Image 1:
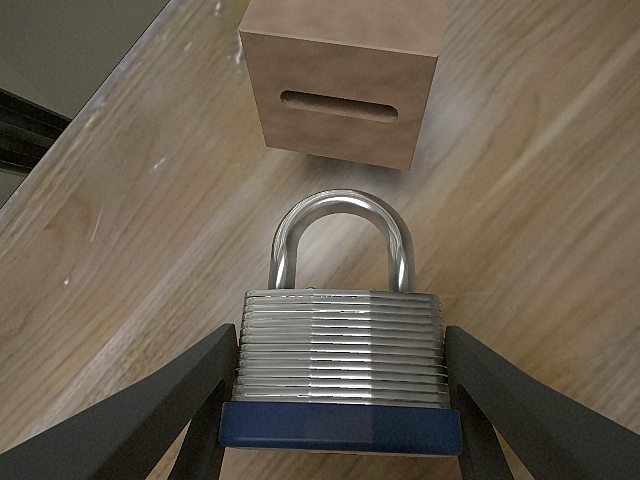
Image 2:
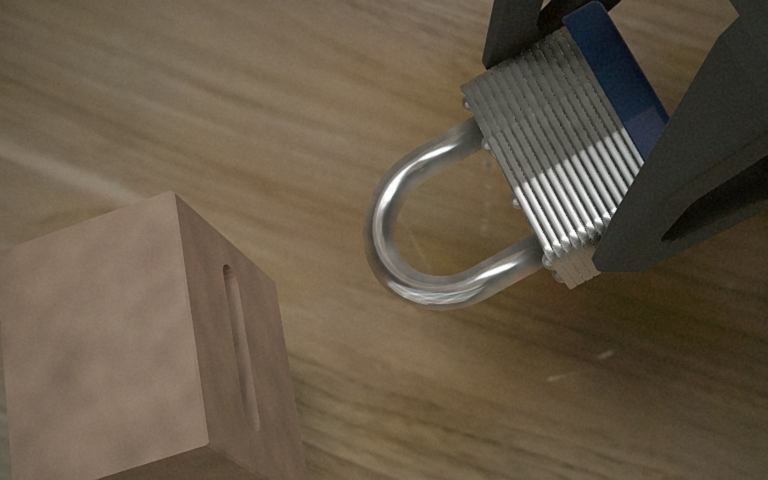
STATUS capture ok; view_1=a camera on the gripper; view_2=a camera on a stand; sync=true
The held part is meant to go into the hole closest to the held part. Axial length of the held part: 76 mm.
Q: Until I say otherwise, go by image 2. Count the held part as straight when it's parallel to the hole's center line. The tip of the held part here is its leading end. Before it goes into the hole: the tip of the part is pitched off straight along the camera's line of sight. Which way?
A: Toward the lens
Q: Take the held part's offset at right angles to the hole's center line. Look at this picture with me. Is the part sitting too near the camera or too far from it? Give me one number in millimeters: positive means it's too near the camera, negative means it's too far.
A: -4 mm
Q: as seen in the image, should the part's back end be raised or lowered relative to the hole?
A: it should be lowered.
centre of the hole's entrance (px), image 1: (338, 106)
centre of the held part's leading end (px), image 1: (343, 190)
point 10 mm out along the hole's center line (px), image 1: (332, 128)
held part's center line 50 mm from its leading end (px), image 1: (340, 347)
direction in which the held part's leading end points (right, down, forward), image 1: [0.04, -0.89, 0.46]
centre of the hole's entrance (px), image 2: (241, 346)
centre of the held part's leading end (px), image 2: (369, 266)
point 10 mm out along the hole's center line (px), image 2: (279, 334)
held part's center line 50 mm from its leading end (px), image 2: (560, 160)
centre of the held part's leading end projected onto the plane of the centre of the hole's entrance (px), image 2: (235, 311)
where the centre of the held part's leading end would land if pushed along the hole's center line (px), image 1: (363, 109)
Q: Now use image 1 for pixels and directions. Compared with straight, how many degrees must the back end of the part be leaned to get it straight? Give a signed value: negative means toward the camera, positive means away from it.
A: +3°
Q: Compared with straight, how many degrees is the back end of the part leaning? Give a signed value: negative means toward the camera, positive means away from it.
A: -3°
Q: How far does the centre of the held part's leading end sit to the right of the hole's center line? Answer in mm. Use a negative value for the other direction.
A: 9
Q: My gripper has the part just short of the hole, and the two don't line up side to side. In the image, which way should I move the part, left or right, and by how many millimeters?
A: Left, 9 mm
